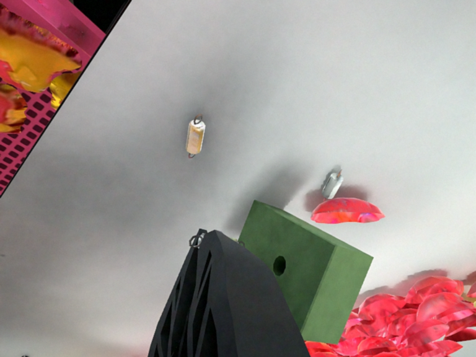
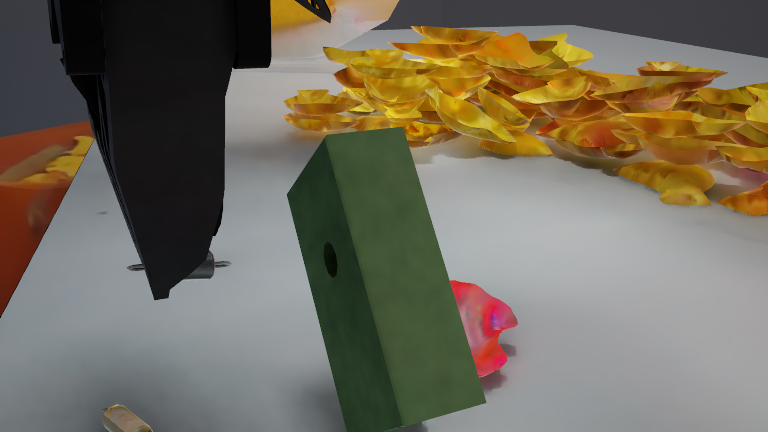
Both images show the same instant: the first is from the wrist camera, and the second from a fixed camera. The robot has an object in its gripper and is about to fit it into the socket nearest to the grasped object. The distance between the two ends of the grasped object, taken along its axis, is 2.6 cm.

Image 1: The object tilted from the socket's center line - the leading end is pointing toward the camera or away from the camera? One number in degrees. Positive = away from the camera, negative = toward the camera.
5
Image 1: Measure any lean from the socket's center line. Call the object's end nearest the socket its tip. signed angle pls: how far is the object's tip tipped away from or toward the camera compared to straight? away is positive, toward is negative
+5°
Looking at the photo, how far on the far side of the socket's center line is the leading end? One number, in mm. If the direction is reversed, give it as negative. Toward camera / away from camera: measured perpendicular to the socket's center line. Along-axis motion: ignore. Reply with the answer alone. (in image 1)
-6.1
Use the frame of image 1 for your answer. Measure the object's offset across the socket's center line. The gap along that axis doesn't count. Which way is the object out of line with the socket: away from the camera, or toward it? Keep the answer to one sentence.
It is out of line toward the camera.
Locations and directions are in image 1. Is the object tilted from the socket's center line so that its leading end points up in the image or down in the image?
up
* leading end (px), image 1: (244, 247)
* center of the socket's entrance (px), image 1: (279, 265)
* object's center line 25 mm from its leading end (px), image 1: (192, 241)
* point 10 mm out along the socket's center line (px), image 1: (262, 261)
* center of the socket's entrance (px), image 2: (330, 259)
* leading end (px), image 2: (232, 263)
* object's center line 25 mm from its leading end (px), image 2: (131, 267)
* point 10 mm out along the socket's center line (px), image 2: (294, 266)
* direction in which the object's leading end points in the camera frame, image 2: [0.89, -0.01, 0.45]
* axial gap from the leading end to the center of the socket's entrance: 24.6 mm
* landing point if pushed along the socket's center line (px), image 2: (320, 248)
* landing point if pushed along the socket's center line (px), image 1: (288, 259)
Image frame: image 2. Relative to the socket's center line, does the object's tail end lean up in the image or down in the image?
up
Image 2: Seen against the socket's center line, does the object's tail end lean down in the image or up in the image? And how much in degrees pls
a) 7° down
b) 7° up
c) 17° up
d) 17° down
b
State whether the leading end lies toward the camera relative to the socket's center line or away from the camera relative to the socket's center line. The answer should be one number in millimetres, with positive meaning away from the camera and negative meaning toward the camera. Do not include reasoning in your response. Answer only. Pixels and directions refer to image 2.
6.3
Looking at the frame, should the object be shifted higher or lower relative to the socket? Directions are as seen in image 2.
Lower
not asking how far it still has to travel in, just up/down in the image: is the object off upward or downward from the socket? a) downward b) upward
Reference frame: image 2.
b
